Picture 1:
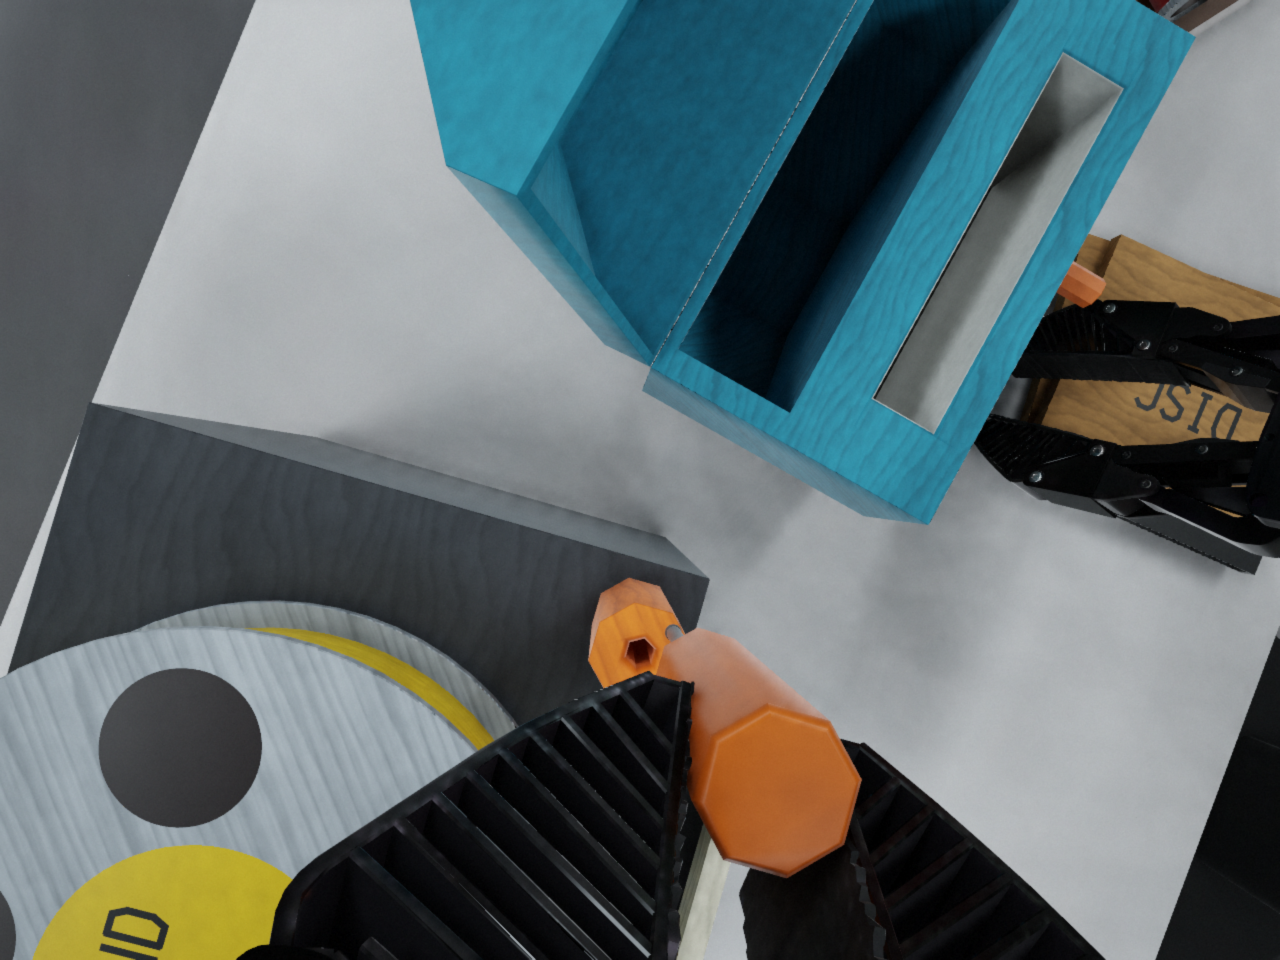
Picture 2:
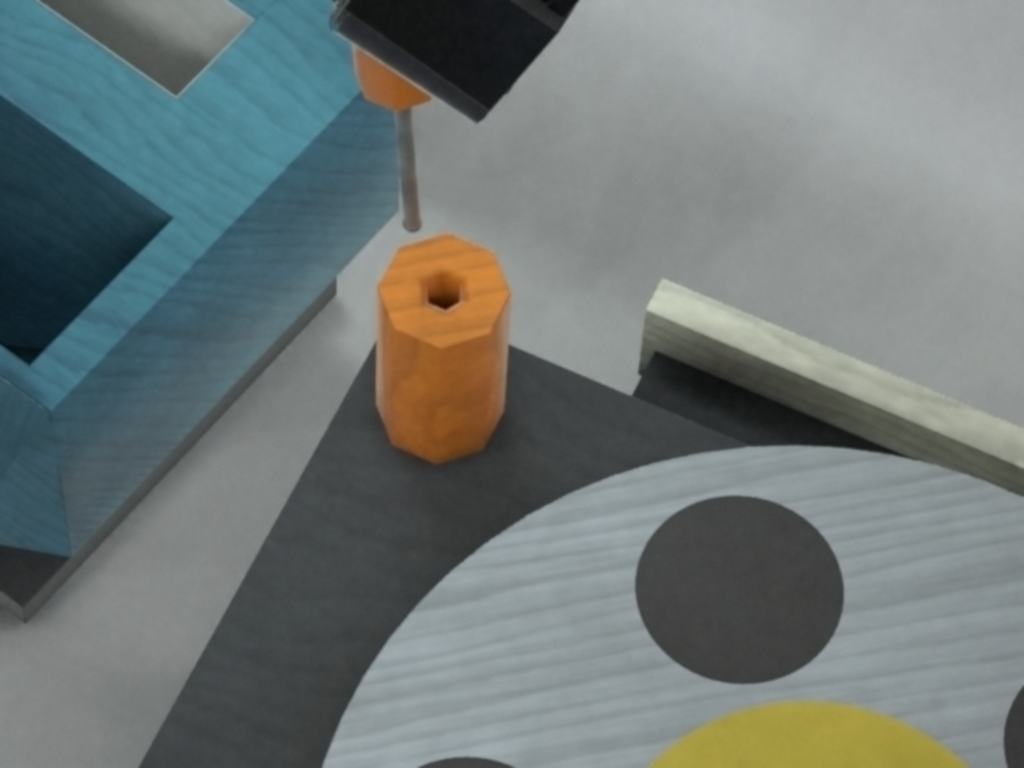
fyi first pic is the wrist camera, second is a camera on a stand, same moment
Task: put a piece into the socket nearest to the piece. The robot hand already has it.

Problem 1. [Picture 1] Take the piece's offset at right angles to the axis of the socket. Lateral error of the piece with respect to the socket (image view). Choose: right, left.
Right
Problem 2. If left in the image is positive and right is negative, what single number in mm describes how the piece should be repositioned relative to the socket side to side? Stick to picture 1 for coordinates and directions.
+6.5 mm
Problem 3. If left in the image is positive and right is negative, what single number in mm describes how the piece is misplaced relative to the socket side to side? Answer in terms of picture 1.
-6.5 mm
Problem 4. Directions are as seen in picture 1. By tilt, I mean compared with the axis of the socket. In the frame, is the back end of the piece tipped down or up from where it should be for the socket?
up
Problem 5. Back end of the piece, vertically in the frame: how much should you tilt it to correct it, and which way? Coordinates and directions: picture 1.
3°, down
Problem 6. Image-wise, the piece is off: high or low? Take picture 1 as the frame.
High
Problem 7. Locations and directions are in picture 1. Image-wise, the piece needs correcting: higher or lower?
Lower
